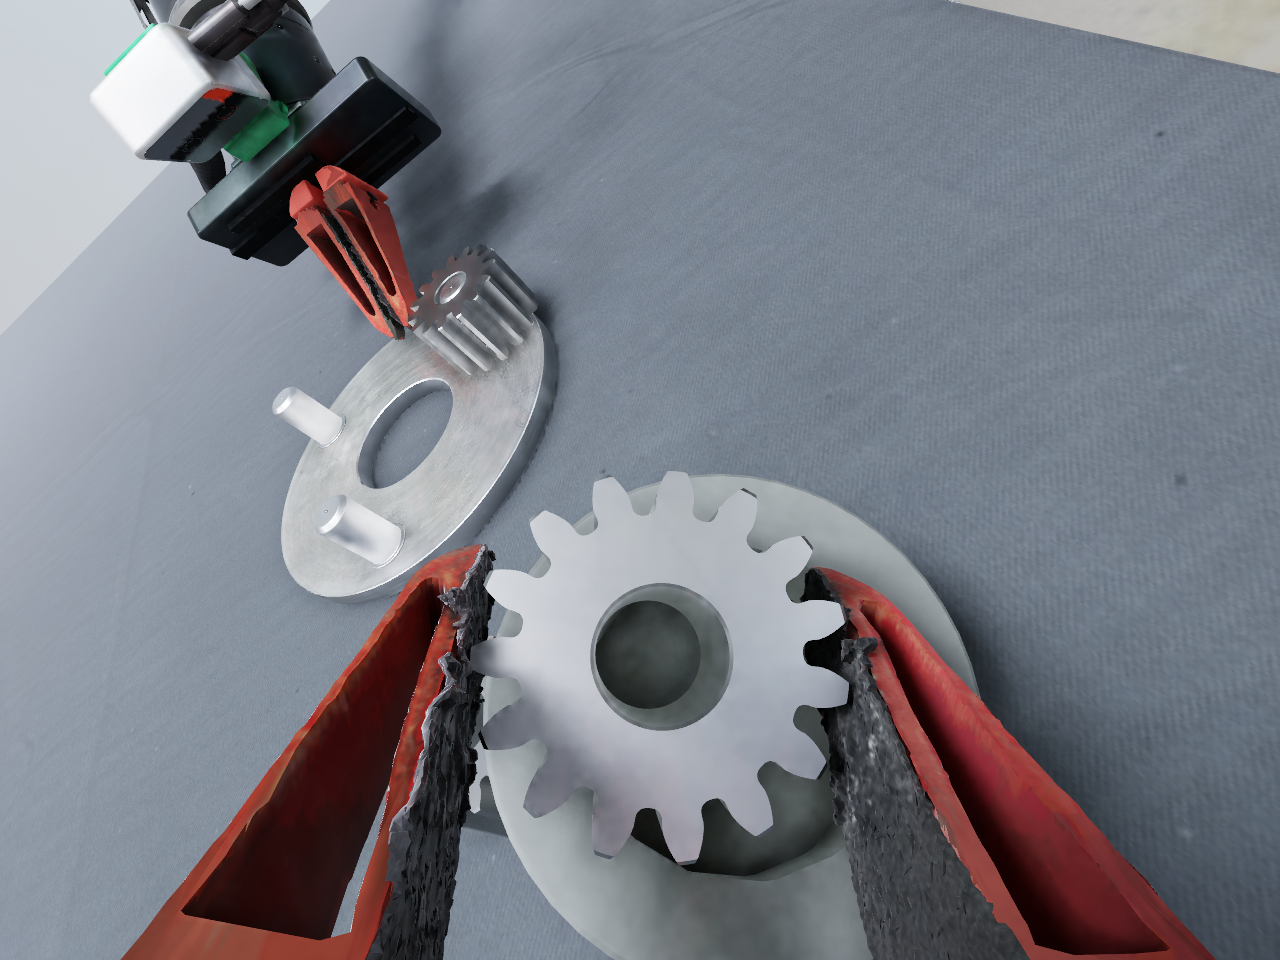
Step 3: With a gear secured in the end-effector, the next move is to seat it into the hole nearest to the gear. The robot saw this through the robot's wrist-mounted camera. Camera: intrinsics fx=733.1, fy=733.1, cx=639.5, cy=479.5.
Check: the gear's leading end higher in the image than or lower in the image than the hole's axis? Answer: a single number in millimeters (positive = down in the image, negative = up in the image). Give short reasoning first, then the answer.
Leading end at [647, 653], hole at [736, 696]
Gap along the axis ≈ 5.5 mm
Pushed straight in, it lands at [645, 662]
Its miss has a component of 33.8 px up in the image
Scale that way ≈ 6.85 px/mm
Offset = 33.8 / 6.85 = 4.9 mm
Final answer: -4.9
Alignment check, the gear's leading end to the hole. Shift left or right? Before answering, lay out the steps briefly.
Leading end at [647, 653], hole at [736, 696]
Gap along the axis ≈ 5.5 mm
Pushed straight in, it lands at [645, 662]
Its miss has a component of 89.9 px left
Scale that way ≈ 6.7 px/mm
Offset = 89.9 / 6.7 = 13.4 mm
Final answer: Right
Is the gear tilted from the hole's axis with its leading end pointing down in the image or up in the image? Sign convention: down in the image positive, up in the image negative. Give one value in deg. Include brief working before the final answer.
Leading end at [647, 653]
20 mm back along its center line: [658, 654]
If it were straight, that would be at [657, 615]
The difference has a component of 38.5 px down in the image
At about 8.43 px/mm, that's 38.5 / 8.43 = 4.6 mm
Its tail end leans asin(4.6 / 20) = 13° that way, so its leading end points up in the image
Final answer: -13
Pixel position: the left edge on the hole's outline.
[573, 695]
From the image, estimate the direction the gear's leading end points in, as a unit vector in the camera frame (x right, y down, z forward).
[-0.05, 0.22, 0.97]
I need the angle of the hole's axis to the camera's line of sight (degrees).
14 degrees
